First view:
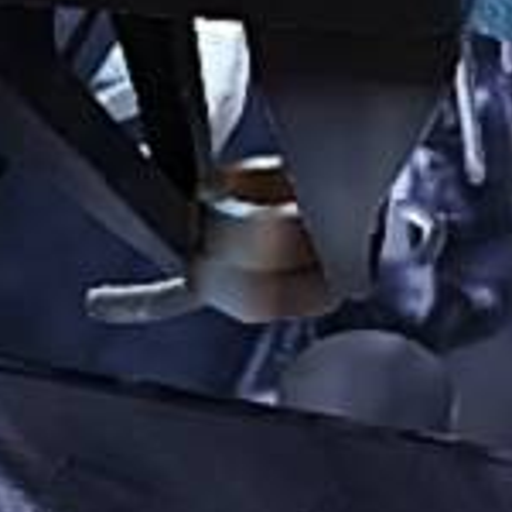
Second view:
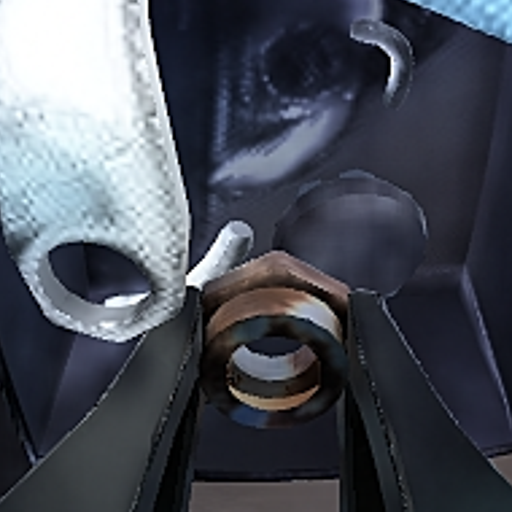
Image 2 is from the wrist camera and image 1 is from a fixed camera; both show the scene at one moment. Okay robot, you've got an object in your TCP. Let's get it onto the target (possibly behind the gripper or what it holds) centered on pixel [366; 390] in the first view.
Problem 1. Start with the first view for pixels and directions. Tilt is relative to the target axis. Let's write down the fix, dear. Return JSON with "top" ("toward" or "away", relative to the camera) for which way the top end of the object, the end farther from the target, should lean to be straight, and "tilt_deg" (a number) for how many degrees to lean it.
{"top": "toward", "tilt_deg": 15}
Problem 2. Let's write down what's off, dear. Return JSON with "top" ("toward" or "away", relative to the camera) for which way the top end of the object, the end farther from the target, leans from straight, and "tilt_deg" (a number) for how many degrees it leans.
{"top": "away", "tilt_deg": 15}
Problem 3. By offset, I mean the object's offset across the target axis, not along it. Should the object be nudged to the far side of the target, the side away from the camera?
No
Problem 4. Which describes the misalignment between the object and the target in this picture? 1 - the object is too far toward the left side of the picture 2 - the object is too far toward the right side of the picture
1
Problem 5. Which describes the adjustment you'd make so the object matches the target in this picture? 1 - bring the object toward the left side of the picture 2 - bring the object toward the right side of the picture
2
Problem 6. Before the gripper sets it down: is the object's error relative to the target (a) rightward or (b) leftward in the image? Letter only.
b
